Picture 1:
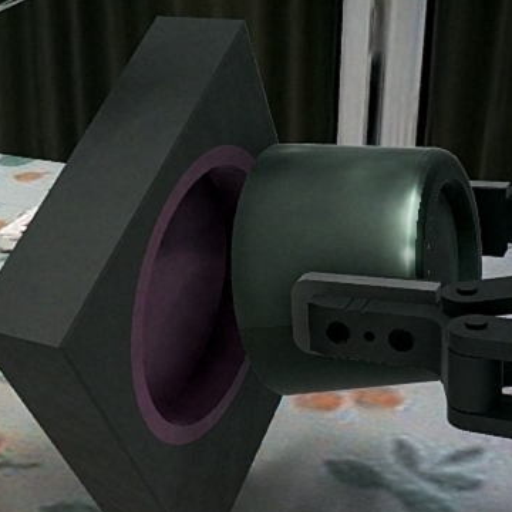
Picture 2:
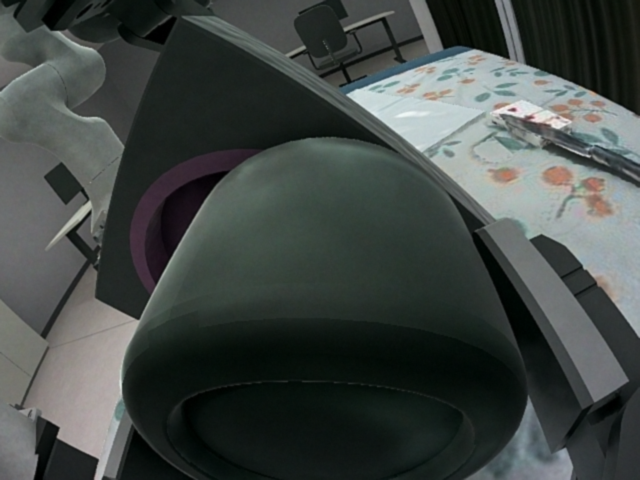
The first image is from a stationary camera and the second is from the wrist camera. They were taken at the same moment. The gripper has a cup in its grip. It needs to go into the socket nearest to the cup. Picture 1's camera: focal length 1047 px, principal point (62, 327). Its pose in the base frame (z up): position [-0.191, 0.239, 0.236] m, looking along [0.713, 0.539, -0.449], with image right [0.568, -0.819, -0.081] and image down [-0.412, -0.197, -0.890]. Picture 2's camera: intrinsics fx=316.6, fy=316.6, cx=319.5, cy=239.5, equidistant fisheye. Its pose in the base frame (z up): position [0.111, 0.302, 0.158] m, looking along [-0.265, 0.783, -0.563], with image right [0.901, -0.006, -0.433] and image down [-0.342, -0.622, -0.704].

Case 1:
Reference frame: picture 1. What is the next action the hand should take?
Tilt the cup's tail end 11.3° toward the bottom of the picture and 3.3° away from the viewer, pivoting on its leading end. Move the cup 13 mm toward the bottom of the picture and 22 mm toward the viewer. Then guide it straight in.
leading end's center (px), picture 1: (288, 270)
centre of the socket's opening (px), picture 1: (210, 297)
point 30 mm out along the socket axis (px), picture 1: (304, 316)
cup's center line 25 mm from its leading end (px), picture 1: (367, 267)
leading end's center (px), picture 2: (328, 285)
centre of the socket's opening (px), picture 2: (257, 280)
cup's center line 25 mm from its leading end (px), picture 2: (325, 355)
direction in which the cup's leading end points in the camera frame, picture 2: [0.05, -0.46, 0.89]
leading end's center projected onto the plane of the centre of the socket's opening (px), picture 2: (327, 252)
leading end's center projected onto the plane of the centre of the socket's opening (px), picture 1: (248, 262)

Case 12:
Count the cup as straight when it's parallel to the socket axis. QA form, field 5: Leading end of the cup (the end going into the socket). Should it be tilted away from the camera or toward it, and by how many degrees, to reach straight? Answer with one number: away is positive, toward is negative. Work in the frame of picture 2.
-10.9°

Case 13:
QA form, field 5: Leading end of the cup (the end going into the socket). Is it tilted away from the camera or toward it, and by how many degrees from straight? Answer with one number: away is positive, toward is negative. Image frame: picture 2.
10.9°
